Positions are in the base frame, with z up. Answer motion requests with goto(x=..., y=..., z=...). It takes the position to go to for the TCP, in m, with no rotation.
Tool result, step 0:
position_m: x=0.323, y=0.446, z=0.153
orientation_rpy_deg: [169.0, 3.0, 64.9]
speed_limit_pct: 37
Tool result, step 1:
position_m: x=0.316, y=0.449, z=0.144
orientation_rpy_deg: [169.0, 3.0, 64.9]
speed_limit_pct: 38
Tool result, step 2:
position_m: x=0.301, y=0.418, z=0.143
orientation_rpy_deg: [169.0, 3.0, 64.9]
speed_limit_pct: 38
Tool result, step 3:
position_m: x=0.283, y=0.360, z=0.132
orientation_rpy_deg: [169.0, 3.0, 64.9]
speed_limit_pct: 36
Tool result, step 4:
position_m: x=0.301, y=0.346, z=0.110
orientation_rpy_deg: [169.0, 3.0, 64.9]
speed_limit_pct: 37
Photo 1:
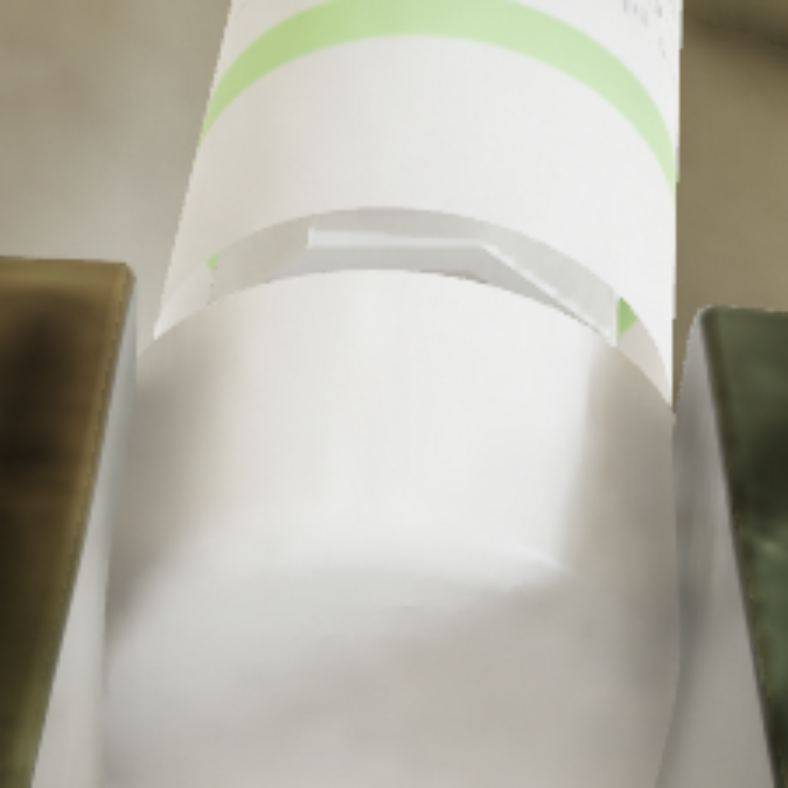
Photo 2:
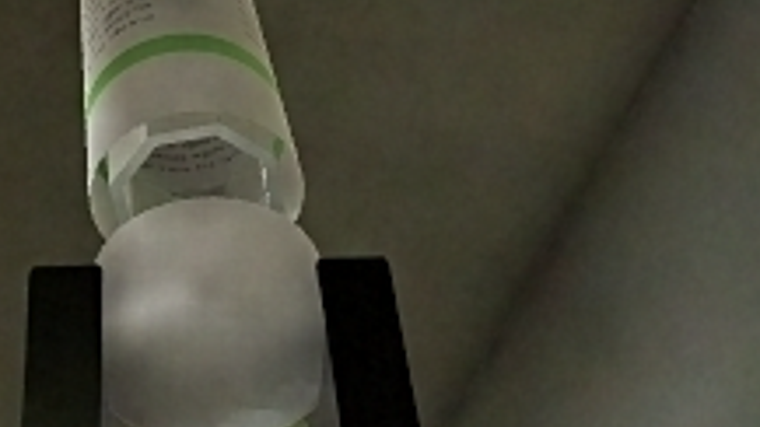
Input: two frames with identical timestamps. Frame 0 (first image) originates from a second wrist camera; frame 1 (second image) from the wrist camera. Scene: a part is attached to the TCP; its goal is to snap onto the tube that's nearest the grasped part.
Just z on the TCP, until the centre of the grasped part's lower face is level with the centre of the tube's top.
goto(x=0.301, y=0.346, z=0.101)
